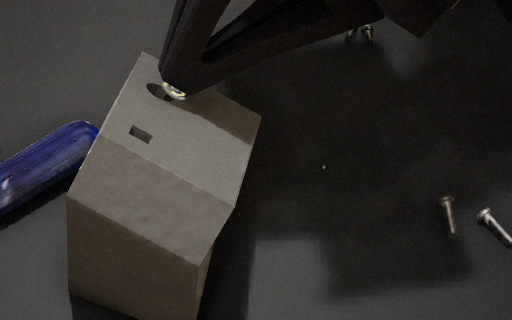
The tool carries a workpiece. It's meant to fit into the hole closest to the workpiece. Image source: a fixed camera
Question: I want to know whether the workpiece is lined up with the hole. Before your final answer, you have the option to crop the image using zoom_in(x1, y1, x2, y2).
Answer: zoom_in(120, 30, 220, 130)
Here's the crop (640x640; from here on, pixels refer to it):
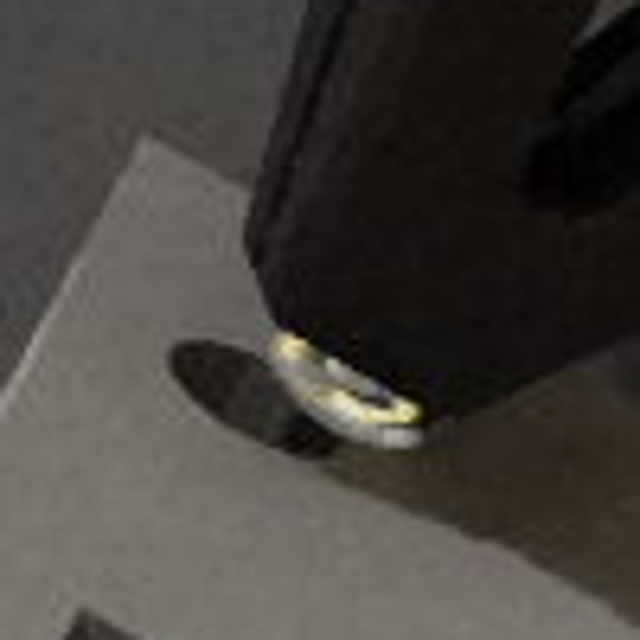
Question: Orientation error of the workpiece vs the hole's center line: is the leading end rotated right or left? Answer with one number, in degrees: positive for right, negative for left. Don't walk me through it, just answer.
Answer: -0.1
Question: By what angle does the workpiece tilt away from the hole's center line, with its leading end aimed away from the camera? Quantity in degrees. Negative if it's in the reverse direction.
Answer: -0.1
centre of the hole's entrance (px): (257,399)
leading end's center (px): (340,408)
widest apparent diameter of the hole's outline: 203 px
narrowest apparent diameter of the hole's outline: 76 px
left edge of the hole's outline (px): (168,349)
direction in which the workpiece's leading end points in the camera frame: [-0.47, 0.79, 0.39]
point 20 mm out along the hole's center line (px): (424,102)
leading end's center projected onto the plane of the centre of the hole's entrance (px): (320,443)
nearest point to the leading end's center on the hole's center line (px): (277,364)
